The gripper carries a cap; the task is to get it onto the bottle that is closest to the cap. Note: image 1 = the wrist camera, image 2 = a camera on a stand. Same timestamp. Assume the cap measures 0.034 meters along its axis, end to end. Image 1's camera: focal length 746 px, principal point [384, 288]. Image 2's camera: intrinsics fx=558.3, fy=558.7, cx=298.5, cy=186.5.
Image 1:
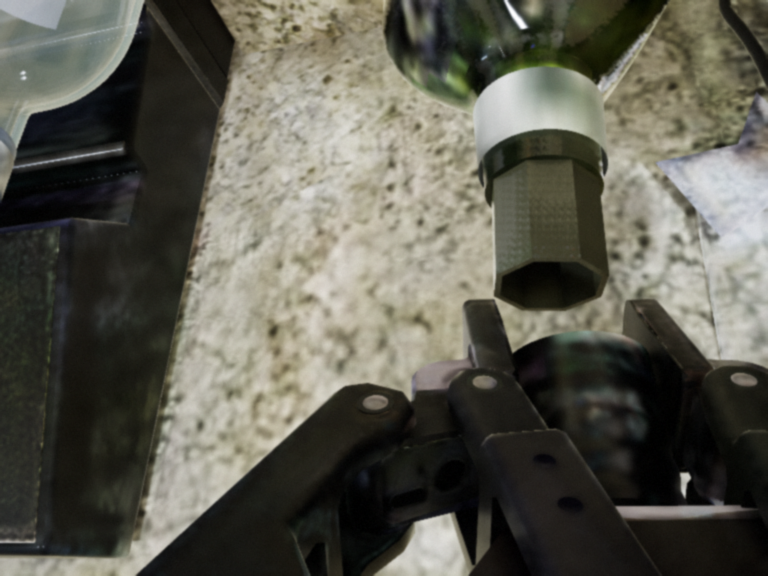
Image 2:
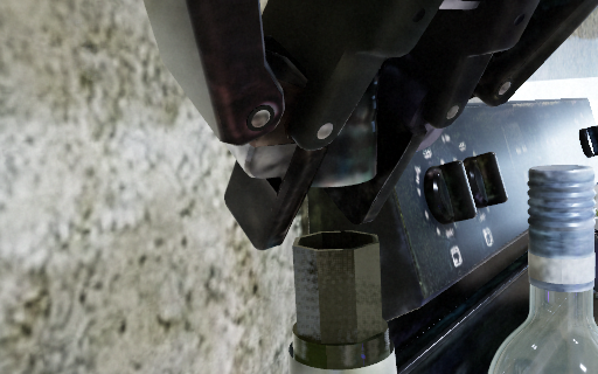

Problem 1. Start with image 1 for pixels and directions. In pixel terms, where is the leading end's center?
[573, 372]

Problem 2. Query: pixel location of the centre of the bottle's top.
[549, 286]

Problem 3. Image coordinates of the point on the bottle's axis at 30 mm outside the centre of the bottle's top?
[558, 417]

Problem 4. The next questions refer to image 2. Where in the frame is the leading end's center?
[319, 171]

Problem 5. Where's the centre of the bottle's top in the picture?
[335, 240]

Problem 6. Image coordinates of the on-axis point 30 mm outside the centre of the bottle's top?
[330, 133]

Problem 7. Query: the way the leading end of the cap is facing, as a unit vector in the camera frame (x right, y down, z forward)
[0.00, 0.96, 0.28]

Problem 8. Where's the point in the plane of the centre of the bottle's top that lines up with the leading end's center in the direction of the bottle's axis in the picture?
[323, 242]

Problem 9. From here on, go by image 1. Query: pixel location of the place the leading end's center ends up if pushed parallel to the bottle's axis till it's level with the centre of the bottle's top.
[567, 288]

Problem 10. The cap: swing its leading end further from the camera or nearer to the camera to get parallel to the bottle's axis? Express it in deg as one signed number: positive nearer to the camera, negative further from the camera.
8.0

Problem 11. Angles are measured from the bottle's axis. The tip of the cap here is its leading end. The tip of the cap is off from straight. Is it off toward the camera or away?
away

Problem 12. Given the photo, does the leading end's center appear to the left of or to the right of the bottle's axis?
right

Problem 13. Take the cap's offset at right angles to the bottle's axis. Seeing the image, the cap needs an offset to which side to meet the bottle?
The left

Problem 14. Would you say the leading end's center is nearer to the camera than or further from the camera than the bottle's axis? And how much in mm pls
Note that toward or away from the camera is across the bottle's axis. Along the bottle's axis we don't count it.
1.5 mm further

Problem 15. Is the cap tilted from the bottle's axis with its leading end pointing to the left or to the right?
left
